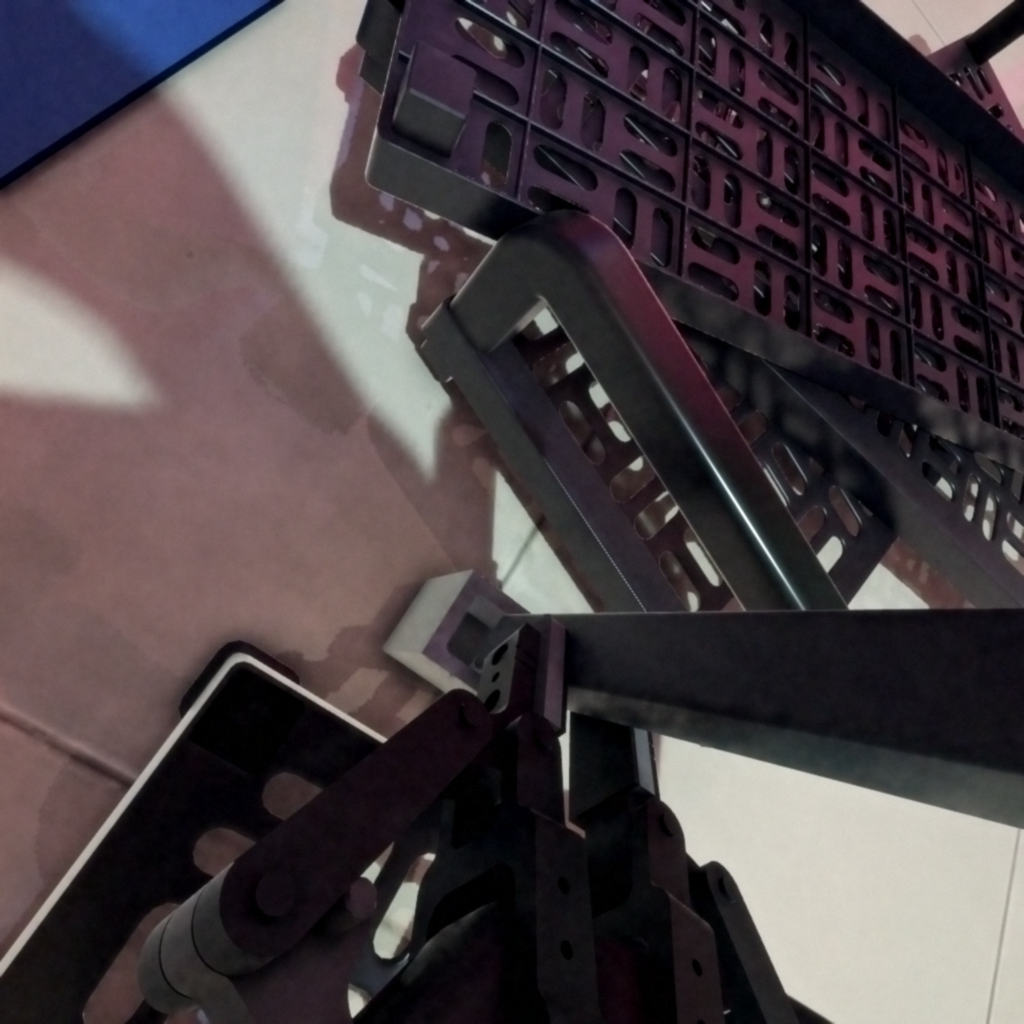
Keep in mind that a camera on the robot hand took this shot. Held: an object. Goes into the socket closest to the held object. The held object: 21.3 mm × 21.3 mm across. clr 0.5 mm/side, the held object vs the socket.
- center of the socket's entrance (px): x=486, y=638
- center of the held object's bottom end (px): x=512, y=655
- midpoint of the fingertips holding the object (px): x=569, y=684
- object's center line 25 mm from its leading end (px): x=547, y=659
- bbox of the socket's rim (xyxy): [443, 592, 527, 684]
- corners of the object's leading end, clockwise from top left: x=504, y=611, x=550, y=645, x=520, y=699, x=472, y=665
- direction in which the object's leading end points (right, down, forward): [-0.43, 0.15, 0.89]
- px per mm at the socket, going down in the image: 3.0
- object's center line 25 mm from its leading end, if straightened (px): x=548, y=658
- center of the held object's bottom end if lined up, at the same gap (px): x=489, y=638
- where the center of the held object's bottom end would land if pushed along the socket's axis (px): x=509, y=655
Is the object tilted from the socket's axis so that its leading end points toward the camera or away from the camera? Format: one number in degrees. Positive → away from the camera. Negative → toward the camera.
1
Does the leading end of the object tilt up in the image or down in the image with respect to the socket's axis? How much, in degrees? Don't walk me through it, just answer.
1 degree up
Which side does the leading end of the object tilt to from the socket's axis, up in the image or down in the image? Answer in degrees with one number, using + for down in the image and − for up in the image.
-1
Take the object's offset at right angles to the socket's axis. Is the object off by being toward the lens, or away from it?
Away from the lens, 9 mm.
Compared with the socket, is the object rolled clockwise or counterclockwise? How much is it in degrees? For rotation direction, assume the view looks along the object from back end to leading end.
0 degrees
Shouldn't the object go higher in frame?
Yes
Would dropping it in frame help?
No
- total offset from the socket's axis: 10 mm
